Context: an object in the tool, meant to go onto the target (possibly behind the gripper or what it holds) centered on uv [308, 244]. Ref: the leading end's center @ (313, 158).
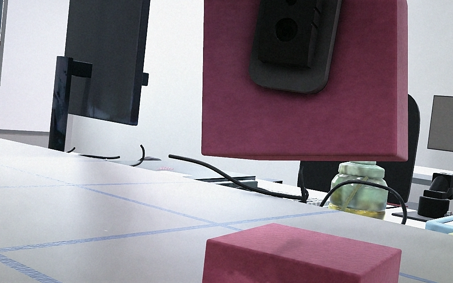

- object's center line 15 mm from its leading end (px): (314, 113)
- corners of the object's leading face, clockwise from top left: (200, 155), (396, 156), (408, 161), (257, 160)
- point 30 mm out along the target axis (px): (317, 167)
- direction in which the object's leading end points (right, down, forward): [-0.02, 1.00, -0.05]
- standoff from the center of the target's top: 35 mm
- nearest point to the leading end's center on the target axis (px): (319, 154)
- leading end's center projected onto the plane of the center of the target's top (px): (301, 262)

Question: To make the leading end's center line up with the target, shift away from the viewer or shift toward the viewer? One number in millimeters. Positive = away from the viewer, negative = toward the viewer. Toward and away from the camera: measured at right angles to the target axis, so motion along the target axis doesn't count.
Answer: 32

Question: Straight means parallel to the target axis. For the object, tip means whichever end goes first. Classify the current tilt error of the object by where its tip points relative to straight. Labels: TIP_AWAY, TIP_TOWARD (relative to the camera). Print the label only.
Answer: TIP_TOWARD

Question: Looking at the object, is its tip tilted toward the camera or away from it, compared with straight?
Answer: toward

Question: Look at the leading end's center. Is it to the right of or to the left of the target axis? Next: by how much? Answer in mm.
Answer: left, 2 mm

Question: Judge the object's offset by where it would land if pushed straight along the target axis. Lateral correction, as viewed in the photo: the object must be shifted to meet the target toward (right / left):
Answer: Right

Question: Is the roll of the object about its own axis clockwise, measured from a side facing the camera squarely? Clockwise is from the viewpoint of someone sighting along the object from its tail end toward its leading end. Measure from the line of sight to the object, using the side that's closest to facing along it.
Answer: yes

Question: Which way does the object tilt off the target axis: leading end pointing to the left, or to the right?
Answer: right

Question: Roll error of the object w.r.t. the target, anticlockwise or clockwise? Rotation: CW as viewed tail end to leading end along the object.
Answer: anticlockwise
